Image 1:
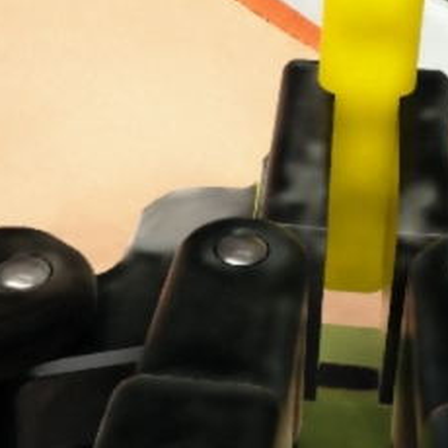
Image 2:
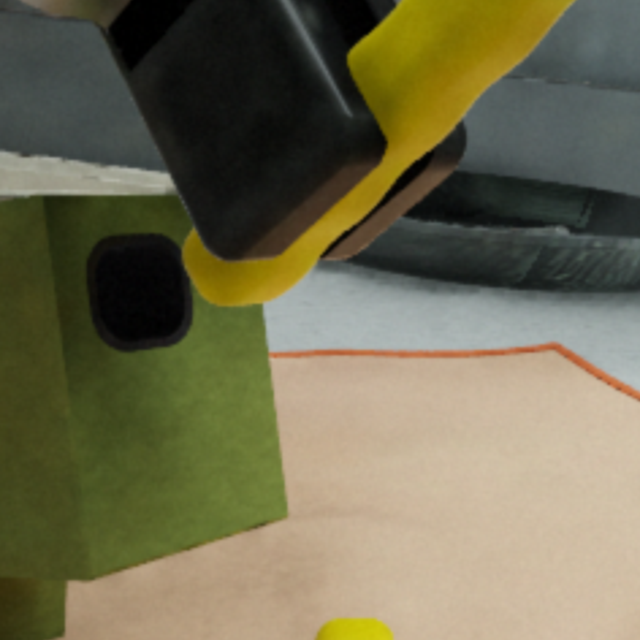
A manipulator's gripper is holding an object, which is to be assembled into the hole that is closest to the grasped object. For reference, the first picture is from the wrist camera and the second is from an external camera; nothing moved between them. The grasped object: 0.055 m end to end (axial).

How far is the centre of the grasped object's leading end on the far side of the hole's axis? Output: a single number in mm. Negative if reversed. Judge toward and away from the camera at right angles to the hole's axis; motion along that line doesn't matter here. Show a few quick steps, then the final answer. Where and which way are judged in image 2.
Image 2: leading end at (219, 282), hole at (142, 291)
Image 1: leading end at (349, 279), hole at (340, 376)
Let g be the gap along the axis, d the offset away from image 2's camera, and s the offset downward in image 2
s ≈ 0.1 mm
In image 2 it looks 8.0 mm out along the axis: 0.64 g + 0.77 d = 8.0
In image 1 it looks 12.4 mm out along the axis: 0.97 g - 0.01 d + 0.26 s = 12.4
Solving: g = 12.8 mm, d = -0.2 mm
=> -0.2

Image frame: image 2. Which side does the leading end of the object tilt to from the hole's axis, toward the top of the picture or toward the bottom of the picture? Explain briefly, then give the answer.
Leading end at (219, 282)
30 mm back along its center line: (389, 103)
If it were straight, that would be at (438, 254)
The difference has a component of 158.3 px toward the top of the picture
At about 10.48 px/mm, that's 158.3 / 10.48 = 15.1 mm
Its back end leans asin(15.1 / 30) = 30° that way, so its leading end points toward the bottom of the picture
=> down
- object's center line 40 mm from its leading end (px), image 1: (372, 11)
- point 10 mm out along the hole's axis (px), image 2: (202, 284)
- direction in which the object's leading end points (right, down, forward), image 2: [-0.68, 0.56, 0.47]
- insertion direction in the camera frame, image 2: [-0.85, 0.06, 0.53]
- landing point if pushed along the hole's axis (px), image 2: (141, 292)
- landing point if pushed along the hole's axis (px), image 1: (341, 376)
